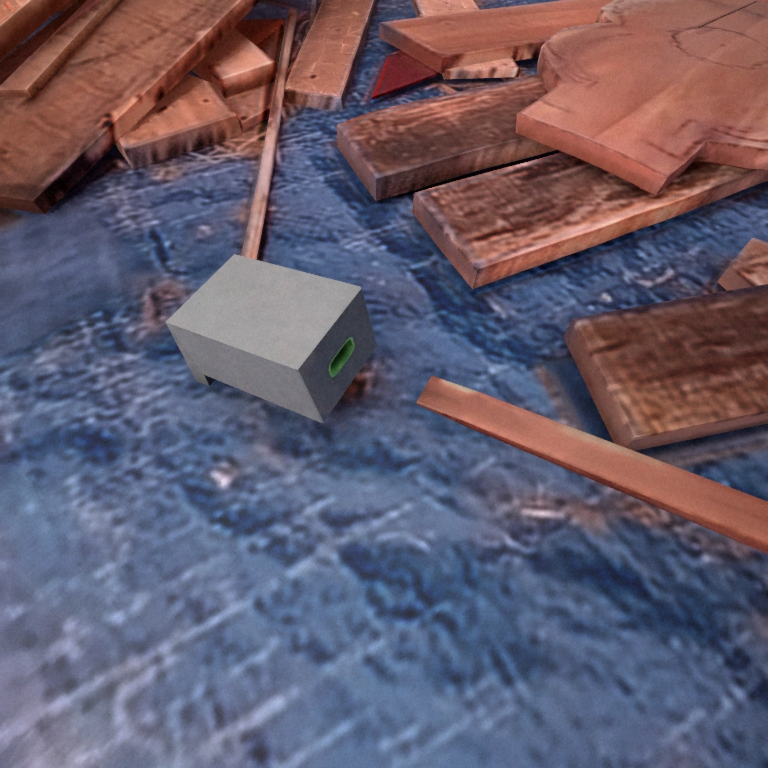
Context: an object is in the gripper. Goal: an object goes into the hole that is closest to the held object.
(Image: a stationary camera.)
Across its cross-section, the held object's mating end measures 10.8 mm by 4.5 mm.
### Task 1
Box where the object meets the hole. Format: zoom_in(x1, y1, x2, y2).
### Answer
zoom_in(270, 240, 630, 600)
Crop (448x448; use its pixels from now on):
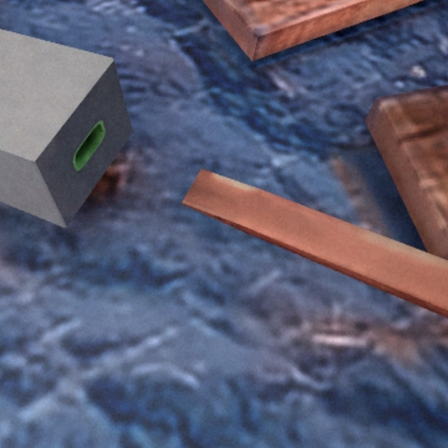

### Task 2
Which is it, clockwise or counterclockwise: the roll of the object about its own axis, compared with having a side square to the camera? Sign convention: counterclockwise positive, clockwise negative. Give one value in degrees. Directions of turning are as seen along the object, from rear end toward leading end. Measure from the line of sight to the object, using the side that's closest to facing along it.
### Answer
-32

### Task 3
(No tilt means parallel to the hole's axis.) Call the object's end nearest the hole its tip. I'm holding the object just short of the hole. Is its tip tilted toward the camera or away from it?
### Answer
Toward the camera.

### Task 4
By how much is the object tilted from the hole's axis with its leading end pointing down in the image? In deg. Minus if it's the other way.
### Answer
-4

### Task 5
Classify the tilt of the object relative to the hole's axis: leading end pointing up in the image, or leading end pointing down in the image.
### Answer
Up

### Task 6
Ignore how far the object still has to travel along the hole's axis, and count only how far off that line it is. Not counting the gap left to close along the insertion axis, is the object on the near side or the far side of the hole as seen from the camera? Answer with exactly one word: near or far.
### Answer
far

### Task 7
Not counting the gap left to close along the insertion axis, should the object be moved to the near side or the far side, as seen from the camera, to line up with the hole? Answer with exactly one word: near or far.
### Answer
near

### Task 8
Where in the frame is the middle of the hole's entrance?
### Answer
(89, 145)

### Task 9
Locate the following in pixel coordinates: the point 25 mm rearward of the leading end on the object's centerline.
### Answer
(298, 230)

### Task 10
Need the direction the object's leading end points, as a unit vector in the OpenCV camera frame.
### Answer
[-0.88, -0.37, 0.29]

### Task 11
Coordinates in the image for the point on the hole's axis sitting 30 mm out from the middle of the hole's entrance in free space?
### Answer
(203, 183)

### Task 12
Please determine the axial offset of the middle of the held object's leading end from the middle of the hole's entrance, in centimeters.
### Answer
2.6

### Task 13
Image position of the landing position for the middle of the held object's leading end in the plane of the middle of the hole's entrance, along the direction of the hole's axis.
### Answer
(94, 152)

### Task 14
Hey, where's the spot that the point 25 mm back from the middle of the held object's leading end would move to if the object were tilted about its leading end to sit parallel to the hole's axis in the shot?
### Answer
(299, 222)

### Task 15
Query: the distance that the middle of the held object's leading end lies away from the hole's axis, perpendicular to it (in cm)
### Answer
0.4
